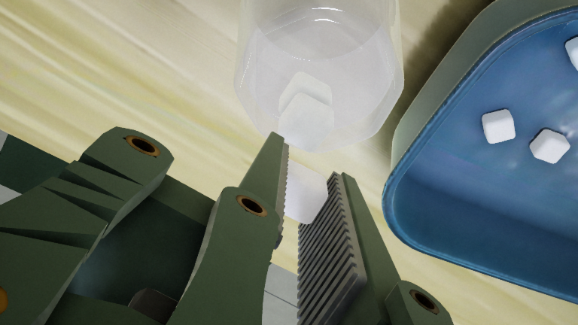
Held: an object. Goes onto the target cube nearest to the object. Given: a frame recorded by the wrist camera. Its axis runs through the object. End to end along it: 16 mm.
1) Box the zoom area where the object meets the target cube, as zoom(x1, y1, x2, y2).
zoom(200, 80, 370, 250)
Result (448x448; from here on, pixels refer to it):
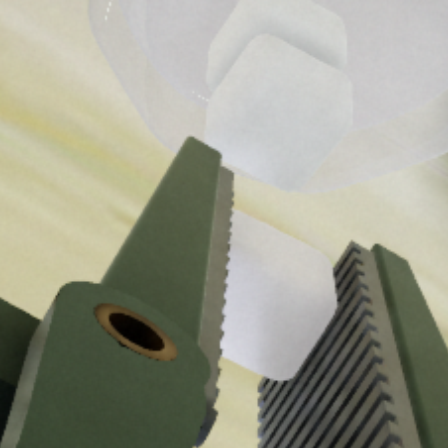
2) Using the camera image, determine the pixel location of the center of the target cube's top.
[277, 141]
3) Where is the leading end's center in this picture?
[255, 269]
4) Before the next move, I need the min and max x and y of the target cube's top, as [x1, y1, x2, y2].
[201, 77, 354, 201]
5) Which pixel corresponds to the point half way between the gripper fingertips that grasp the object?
[249, 287]
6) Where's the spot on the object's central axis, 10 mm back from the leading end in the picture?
[254, 298]
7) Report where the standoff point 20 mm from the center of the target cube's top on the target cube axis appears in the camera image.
[273, 238]
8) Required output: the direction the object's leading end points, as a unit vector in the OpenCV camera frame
[0.03, -0.29, 0.96]
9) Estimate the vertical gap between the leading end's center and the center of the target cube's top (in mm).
26
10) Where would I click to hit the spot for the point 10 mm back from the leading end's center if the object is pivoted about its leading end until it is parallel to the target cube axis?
[252, 328]
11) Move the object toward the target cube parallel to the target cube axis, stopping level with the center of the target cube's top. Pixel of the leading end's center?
[263, 139]
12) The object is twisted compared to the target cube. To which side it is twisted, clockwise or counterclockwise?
Counterclockwise
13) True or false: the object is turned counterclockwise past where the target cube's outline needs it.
True
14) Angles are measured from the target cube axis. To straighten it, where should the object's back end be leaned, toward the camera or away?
It should be leaned away from the camera.
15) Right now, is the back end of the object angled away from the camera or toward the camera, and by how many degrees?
Toward the camera, 23 degrees
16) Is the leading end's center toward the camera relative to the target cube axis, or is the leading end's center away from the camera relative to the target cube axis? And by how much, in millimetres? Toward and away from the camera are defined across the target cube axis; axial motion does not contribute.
0 mm
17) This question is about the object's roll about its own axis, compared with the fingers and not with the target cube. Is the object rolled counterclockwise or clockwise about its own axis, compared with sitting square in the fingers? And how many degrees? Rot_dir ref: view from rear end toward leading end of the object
3 degrees counterclockwise
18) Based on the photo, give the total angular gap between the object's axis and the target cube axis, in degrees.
23
